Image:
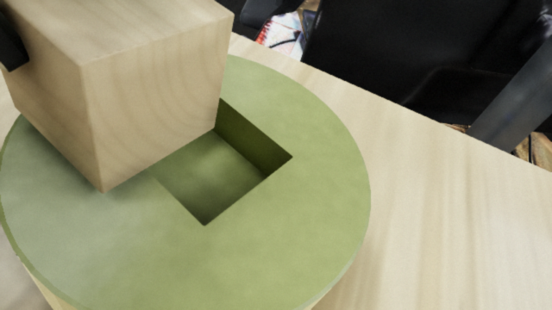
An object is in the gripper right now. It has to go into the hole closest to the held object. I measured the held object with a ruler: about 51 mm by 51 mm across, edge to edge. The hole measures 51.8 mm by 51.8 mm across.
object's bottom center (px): (121, 118)
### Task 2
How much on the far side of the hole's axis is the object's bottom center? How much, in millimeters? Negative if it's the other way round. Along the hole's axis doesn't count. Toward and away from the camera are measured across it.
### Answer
8.8
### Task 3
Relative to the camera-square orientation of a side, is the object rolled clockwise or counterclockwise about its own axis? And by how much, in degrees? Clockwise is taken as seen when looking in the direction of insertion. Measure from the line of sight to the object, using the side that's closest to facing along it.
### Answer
33° counterclockwise
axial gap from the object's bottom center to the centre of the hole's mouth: 5.5 mm
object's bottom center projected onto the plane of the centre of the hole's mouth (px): (122, 128)
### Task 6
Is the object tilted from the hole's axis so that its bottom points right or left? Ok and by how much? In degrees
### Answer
0°
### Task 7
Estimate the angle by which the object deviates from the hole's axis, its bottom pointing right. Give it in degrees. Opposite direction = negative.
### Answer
0
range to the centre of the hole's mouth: 14.8 cm
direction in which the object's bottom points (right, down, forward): [-0.25, 0.65, 0.72]
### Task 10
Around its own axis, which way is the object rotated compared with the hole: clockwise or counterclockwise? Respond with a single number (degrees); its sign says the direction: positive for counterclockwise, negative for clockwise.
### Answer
2
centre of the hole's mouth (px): (209, 147)
